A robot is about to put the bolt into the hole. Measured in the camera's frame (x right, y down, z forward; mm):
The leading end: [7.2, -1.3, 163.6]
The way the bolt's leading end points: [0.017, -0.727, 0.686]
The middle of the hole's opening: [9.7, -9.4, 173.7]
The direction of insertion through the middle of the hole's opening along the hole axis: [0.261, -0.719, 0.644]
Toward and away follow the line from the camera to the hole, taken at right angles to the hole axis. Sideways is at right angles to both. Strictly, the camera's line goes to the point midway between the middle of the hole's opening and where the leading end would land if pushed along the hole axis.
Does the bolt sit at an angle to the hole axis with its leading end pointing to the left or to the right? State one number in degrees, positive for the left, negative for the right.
14
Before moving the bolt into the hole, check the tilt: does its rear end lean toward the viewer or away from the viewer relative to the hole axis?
Toward
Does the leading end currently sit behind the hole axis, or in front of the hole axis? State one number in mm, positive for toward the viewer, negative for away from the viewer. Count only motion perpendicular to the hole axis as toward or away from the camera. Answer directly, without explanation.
2
